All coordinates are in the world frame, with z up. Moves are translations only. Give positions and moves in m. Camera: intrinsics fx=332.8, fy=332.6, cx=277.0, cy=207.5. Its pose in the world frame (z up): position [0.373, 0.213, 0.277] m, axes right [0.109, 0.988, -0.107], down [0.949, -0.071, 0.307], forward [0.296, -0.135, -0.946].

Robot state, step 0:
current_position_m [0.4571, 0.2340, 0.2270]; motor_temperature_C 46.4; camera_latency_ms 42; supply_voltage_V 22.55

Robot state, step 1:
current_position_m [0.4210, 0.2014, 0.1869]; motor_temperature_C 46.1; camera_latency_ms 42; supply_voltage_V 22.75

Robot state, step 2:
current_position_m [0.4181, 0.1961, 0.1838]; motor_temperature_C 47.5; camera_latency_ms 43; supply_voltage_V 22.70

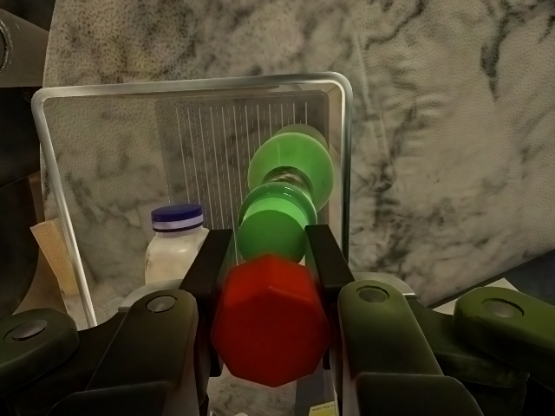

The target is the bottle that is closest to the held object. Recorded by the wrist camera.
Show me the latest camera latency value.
43 ms
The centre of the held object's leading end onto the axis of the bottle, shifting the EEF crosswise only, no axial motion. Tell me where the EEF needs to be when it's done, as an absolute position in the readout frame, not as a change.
[0.4155, 0.1930, 0.1838]
